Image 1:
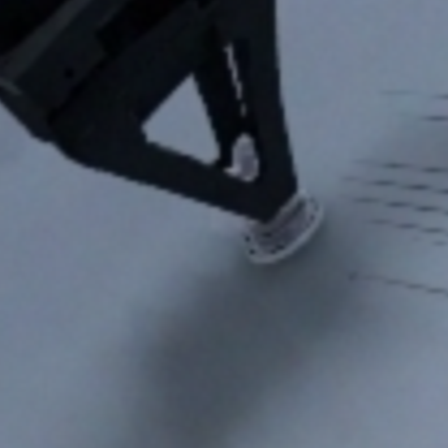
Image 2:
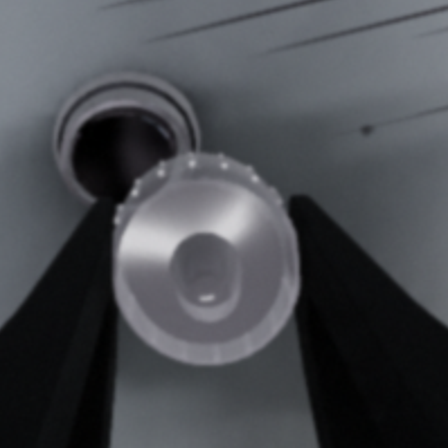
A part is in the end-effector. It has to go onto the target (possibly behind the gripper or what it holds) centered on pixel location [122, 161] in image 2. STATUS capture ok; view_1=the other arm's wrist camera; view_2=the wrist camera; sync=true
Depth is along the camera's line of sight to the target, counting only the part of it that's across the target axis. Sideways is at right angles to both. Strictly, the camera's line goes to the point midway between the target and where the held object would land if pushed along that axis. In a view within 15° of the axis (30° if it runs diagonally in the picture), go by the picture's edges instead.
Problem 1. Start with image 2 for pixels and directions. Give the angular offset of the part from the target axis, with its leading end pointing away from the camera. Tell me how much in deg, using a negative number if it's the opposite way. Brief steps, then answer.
If it were straight, the part would be seen about 39° from end-on
It's seen about 18° from end-on
Its tail end leans 39 - 18 = 21° nearer to the camera, so its leading end points further from the camera
=> 21
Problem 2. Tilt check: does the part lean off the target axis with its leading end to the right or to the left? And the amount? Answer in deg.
right, 2°
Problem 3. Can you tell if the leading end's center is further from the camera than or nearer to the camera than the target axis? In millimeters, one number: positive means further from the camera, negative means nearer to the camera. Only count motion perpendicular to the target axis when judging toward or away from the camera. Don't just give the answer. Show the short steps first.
Image 2: leading end at [201, 241], target at [122, 161]
Image 1: leading end at [254, 209], target at [273, 214]
Let g be the gap along the axis, d the offset away from image 2's camera, and s the offset to the right in image 2
s ≈ 13.5 mm
In image 2 it looks 12.8 mm out along the axis: 0.53 g + 0.84 d - 0.09 s = 12.8
In image 1 it looks 5.2 mm out along the axis: 0.88 g - 0.12 d - 0.46 s = 5.2
Solving: g = 14.0 mm, d = 7.8 mm
=> 7.8
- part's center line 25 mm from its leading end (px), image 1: [243, 135]
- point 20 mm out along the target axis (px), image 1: [248, 171]
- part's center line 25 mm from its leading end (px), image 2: [210, 303]
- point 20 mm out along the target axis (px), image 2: [119, 230]
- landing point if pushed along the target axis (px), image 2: [194, 193]
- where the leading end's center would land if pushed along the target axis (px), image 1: [273, 239]
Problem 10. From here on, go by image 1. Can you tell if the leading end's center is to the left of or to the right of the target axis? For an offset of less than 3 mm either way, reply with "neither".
left
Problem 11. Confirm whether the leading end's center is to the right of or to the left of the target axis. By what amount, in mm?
left, 4.4 mm
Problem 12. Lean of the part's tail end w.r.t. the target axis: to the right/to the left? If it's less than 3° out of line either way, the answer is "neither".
right
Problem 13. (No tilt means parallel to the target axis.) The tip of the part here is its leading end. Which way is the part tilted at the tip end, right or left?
Left
